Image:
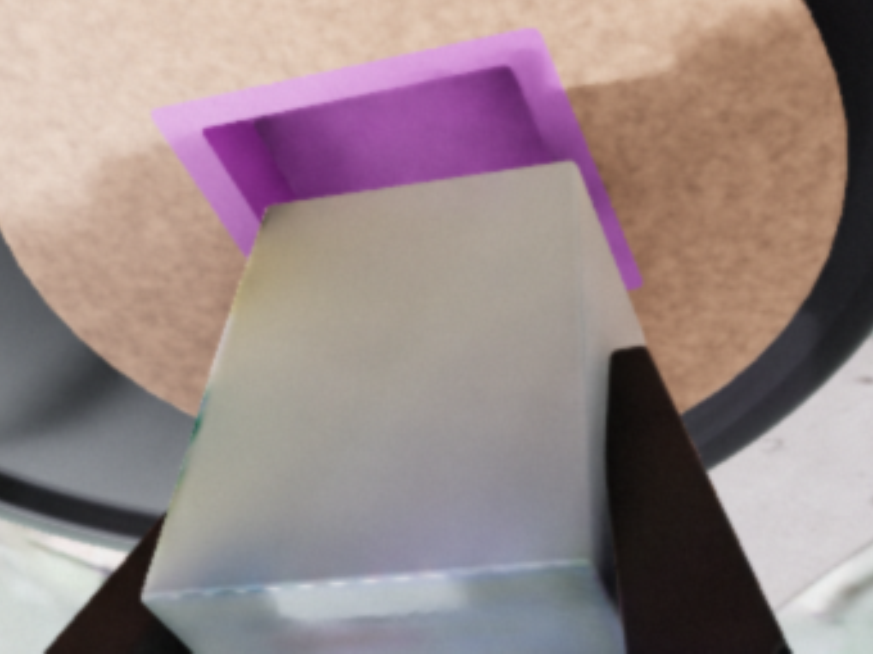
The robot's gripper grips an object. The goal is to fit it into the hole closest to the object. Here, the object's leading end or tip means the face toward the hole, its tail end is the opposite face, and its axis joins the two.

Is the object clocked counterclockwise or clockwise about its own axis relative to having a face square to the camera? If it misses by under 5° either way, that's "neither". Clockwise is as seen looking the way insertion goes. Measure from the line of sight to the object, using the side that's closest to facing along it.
Counterclockwise
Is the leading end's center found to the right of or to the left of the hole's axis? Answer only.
Right
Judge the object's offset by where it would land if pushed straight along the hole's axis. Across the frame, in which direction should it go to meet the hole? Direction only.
left
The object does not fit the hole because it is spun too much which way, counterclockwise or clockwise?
clockwise
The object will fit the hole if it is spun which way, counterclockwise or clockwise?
counterclockwise
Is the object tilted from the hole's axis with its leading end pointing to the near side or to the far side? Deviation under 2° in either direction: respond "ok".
Near side
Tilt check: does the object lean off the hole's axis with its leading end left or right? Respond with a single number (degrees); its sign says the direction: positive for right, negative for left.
0
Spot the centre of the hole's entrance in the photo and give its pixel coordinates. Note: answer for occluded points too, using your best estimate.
(406, 202)
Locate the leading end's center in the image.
(462, 274)
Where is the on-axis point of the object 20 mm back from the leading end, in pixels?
(448, 430)
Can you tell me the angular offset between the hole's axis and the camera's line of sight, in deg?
44°
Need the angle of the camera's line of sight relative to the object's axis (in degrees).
51°
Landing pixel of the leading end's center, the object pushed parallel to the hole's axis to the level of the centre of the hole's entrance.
(468, 207)
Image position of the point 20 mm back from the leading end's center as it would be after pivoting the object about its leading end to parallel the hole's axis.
(450, 423)
